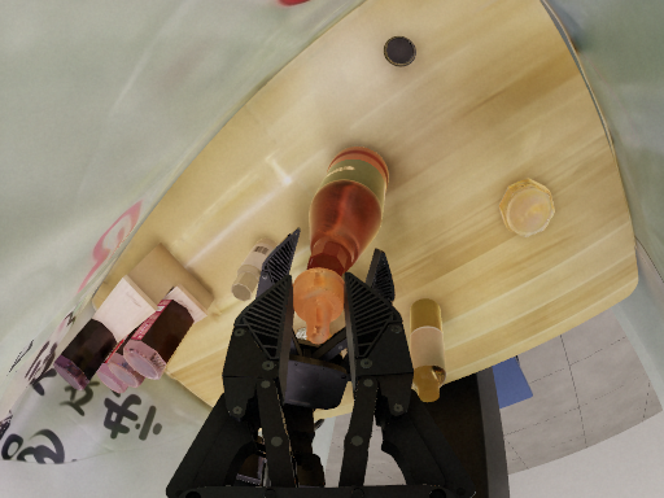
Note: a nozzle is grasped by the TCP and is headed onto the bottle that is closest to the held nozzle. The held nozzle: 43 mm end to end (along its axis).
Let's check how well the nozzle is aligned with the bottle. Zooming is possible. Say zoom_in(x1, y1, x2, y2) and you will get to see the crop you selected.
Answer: zoom_in(240, 220, 390, 370)
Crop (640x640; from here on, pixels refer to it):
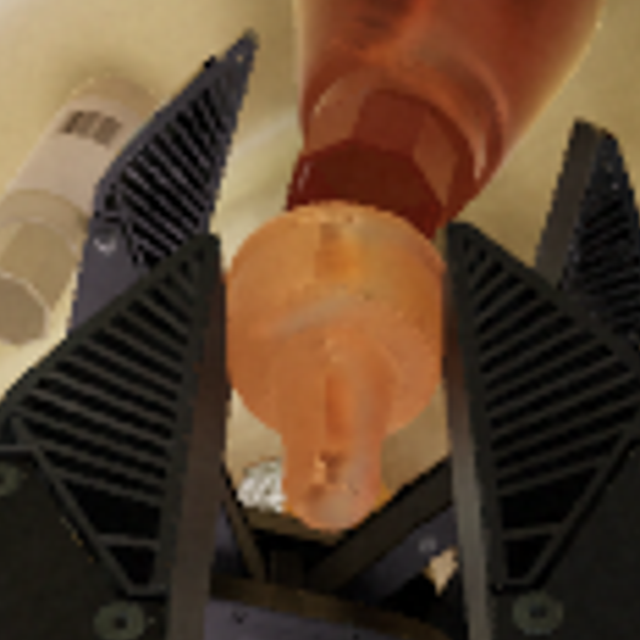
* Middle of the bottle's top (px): [362, 207]
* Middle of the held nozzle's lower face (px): [336, 294]
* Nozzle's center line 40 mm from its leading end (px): [332, 498]
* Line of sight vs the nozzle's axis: 37.8 deg
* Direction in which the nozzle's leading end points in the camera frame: [-0.02, -0.51, 0.86]
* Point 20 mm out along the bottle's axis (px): [335, 289]
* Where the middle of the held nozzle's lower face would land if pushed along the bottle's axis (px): [361, 219]
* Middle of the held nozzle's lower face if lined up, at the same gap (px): [337, 281]
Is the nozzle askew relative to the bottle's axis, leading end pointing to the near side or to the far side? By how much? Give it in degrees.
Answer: Far side, 4.5 deg
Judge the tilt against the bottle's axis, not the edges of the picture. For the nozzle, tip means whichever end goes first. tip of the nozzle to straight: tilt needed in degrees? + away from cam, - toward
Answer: -4.5°
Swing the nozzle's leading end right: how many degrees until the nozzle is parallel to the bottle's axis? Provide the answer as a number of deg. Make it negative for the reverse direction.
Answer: 10.5
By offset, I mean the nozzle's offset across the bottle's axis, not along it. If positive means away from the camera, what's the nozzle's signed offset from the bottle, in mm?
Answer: +2.3 mm
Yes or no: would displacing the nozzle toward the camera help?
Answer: Yes
